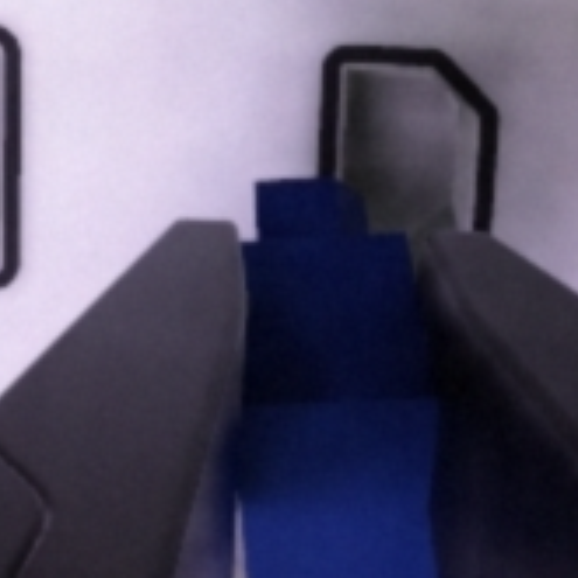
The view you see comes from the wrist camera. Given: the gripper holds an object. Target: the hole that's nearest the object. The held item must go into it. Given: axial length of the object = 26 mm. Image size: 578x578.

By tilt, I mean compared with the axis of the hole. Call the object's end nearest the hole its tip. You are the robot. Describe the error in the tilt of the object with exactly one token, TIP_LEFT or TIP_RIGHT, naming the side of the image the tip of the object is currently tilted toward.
TIP_LEFT

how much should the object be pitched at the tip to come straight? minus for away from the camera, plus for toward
-15°

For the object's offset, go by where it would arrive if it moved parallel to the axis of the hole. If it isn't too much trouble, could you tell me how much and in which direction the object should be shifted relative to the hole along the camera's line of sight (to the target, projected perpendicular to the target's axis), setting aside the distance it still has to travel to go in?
3.0 mm toward the camera

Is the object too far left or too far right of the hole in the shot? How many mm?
Left, 7.5 mm

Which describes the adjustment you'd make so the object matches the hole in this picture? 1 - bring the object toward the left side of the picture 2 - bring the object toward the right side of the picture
2

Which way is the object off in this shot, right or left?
It's off to the left.
